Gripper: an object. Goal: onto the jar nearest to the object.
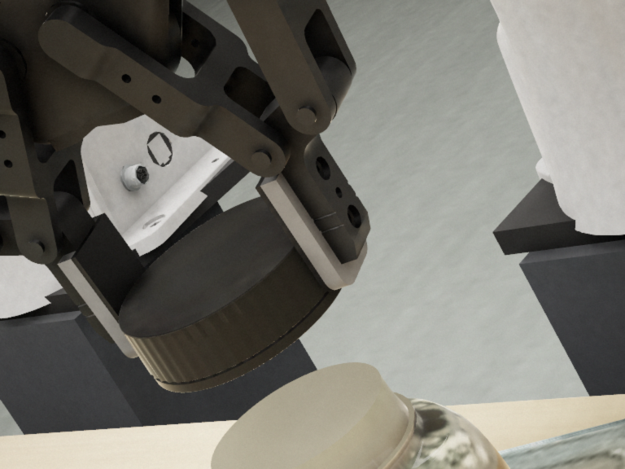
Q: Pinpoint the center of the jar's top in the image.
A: (295, 421)

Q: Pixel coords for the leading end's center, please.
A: (251, 315)

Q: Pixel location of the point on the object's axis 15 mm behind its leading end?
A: (222, 274)

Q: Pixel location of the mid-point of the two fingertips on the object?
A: (244, 300)

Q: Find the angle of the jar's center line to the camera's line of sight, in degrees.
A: 67 degrees

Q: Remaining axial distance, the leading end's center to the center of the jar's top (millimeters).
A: 33.6 mm

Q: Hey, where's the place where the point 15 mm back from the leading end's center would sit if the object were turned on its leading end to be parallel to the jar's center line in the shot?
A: (224, 271)

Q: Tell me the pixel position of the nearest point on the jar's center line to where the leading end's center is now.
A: (237, 325)

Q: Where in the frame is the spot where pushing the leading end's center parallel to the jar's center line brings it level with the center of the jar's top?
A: (308, 411)

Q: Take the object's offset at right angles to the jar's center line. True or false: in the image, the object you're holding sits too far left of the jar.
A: False

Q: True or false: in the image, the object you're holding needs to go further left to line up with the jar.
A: True

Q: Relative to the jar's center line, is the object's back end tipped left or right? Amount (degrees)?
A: Left, 3 degrees

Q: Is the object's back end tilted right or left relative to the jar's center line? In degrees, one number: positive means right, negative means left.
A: -3

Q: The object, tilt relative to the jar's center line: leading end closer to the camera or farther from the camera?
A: Farther

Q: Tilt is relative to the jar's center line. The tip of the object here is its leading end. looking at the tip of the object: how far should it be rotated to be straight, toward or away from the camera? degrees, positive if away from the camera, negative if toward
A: -4°

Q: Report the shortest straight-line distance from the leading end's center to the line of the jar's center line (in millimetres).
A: 4.7 mm
